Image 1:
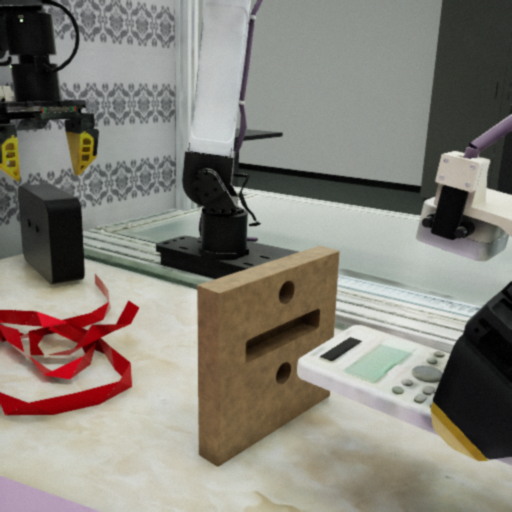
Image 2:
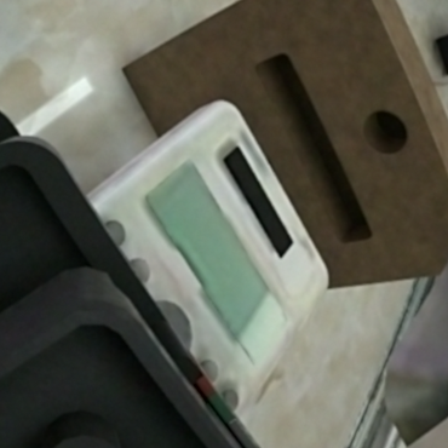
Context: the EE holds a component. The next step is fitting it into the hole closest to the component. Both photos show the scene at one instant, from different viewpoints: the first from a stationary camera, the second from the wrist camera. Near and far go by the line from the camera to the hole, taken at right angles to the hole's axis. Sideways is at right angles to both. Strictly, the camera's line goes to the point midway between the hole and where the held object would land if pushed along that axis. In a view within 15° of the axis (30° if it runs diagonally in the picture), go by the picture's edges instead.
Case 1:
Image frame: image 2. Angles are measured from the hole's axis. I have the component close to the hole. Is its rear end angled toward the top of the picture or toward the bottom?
Bottom

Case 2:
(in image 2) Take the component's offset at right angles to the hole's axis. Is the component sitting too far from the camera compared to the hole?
No

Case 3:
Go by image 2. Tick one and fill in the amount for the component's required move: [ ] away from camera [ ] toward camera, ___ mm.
Away from camera, 2 mm

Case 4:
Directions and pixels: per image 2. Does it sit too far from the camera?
No.
